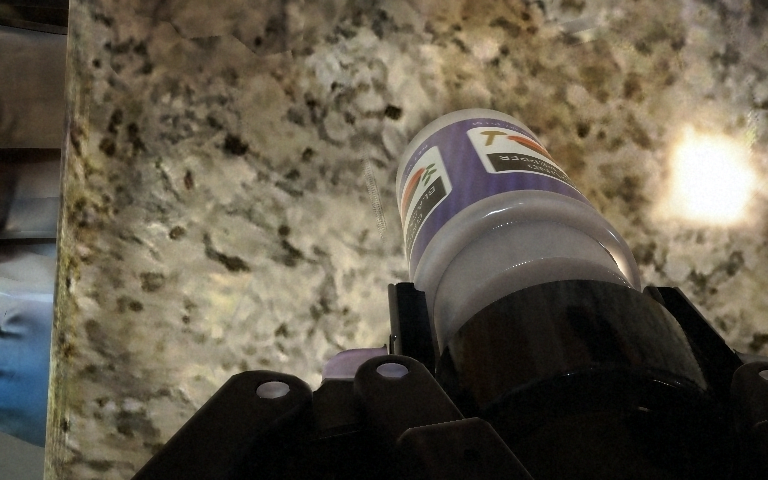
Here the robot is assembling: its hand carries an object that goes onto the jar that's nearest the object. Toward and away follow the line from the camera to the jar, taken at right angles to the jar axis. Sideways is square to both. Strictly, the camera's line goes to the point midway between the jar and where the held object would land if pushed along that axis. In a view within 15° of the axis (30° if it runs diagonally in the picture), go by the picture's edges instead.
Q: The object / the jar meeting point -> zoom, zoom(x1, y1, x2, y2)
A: zoom(368, 80, 768, 480)
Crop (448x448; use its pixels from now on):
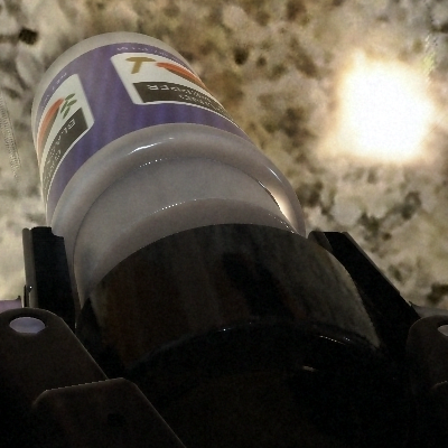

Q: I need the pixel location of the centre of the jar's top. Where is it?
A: (202,308)

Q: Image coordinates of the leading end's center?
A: (216,338)

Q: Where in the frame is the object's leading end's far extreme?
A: (257,426)

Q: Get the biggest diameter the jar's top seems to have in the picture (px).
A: 241 px

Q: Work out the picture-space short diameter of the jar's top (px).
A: 204 px

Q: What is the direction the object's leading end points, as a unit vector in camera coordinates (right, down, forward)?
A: [-0.01, -0.54, 0.84]

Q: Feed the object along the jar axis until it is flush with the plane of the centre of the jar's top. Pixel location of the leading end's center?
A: (207,318)

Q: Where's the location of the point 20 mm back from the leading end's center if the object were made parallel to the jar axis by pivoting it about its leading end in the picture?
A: (250,416)

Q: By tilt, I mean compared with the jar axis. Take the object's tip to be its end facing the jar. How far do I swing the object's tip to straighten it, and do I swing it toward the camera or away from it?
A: 10.1°, away from the camera

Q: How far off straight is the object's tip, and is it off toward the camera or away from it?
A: 10.1°, toward the camera

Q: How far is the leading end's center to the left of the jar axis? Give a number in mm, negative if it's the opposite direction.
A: 0.0

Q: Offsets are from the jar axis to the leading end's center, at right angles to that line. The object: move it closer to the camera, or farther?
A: Closer

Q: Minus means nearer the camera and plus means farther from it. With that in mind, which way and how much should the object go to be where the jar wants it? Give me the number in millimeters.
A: -2.2 mm
